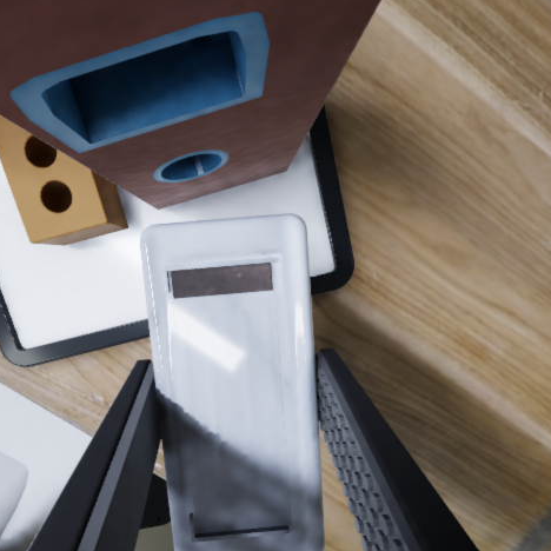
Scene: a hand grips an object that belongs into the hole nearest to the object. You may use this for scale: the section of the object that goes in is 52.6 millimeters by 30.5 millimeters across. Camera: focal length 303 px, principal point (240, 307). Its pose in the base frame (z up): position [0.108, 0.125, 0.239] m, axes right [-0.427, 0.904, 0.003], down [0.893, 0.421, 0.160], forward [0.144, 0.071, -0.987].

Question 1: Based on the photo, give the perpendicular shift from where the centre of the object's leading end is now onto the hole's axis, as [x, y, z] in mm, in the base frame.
[5.8, -6.6, 8.2]

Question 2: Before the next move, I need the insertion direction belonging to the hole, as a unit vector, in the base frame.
[-0.75, -0.66, 0.00]

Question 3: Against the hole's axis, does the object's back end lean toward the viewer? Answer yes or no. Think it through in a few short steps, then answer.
If it were straight, the object would be seen about 83° from end-on
It's seen about 79° from end-on
Its back end leans 83 - 79 = 4° toward the viewer, so its leading end points away from the viewer
So: Yes

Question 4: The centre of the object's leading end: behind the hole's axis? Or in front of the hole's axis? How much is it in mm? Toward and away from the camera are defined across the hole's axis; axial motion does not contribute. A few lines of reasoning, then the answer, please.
Leading end at (222, 221), hole at (153, 94)
Gap along the axis ≈ 37.5 mm
Pushed straight in, it lands at (188, 100)
Its miss has a component of 14.6 px away from the viewer
Scale that way ≈ 1.91 px/mm
Offset = 14.6 / 1.91 = 7.6 mm
So: Behind, 7.6 mm
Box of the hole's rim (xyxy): [45, 32, 246, 142]
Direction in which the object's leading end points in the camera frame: [-0.09, -0.99, -0.10]
